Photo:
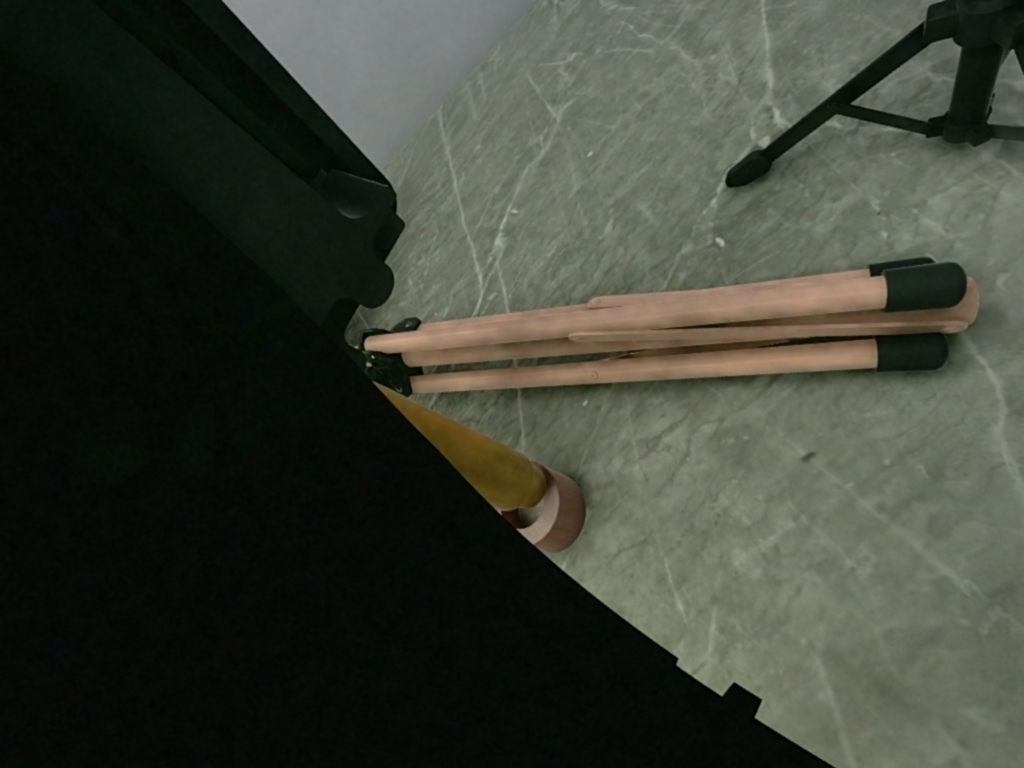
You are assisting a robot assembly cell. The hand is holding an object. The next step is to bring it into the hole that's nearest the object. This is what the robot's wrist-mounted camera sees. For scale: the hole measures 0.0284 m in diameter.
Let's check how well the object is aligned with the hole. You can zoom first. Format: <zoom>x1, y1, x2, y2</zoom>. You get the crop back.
<zoom>430, 400, 620, 590</zoom>
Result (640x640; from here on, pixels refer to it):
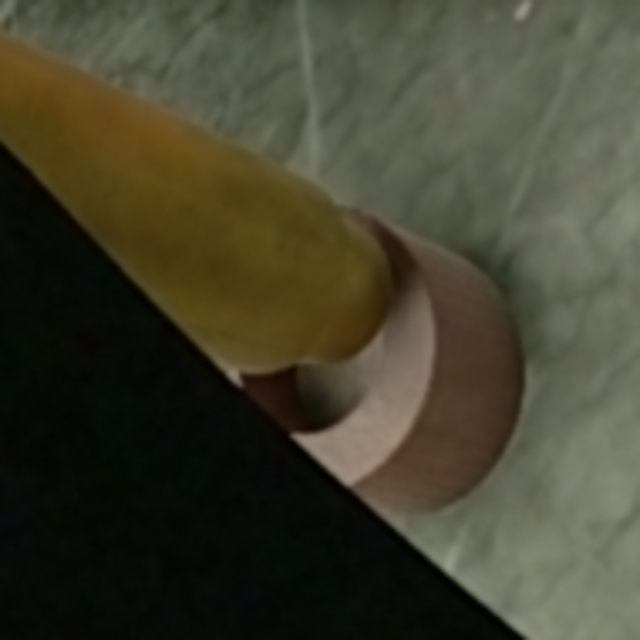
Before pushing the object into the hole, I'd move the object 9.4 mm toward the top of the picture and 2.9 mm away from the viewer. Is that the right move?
No. That move goes the wrong way. Swing the object's rear end 3° away from the viewer, pivoting on its leading end. Move the object 9.4 mm toward the bottom of the picture and 2.9 mm away from the viewer. Then push it straight in.
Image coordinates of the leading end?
(331, 293)
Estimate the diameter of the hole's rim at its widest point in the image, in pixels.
176 px
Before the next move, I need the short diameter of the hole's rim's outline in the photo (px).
142 px
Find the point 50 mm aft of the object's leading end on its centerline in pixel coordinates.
(158, 233)
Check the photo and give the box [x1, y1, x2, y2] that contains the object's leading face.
[270, 222, 394, 366]
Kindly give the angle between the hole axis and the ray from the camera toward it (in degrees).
34°
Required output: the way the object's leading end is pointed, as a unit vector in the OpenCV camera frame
[0.51, 0.34, 0.79]
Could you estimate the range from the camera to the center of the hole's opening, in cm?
26.9 cm
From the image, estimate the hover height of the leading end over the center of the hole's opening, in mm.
2.7 mm
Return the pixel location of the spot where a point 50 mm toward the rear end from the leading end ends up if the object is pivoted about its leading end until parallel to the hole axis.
(146, 223)
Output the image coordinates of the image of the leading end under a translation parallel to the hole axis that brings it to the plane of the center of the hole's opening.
(339, 296)
